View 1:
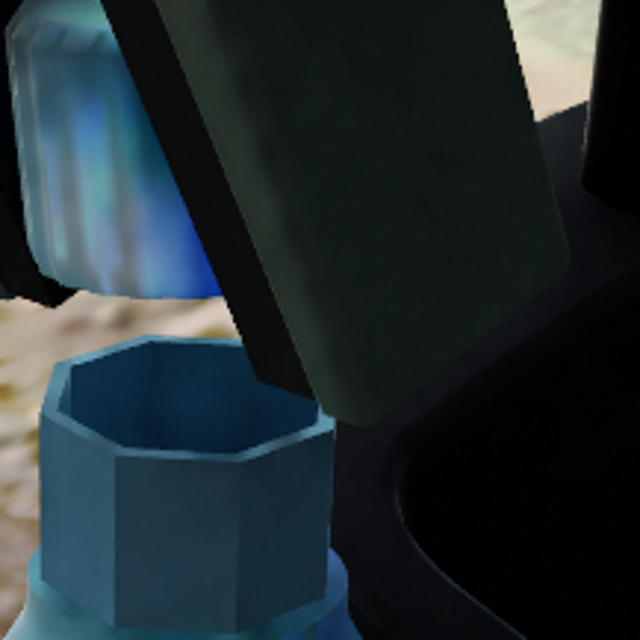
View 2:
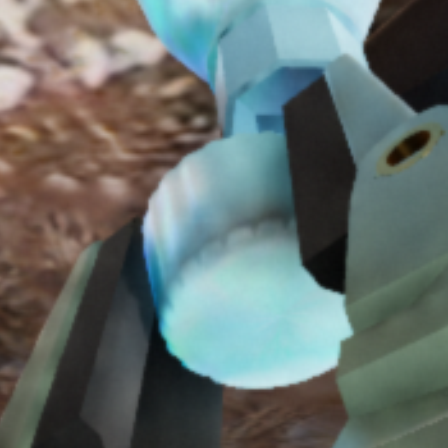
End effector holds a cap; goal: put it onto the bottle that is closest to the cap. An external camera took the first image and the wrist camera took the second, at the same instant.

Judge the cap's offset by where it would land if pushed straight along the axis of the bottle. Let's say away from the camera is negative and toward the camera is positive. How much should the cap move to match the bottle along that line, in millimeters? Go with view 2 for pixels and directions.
+1.0 mm
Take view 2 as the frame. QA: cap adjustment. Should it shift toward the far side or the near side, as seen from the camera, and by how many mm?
Near side, 1.0 mm
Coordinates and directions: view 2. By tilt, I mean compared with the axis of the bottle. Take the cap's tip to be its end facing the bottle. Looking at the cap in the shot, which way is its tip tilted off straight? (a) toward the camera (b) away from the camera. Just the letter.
b
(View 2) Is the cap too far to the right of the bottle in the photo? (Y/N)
N
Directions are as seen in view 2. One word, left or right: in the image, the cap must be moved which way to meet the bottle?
right
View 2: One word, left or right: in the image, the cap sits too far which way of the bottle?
left
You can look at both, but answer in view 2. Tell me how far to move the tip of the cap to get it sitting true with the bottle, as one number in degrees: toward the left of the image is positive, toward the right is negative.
-6°
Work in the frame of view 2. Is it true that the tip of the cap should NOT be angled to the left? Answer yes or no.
yes
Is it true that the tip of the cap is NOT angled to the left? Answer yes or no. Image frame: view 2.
no
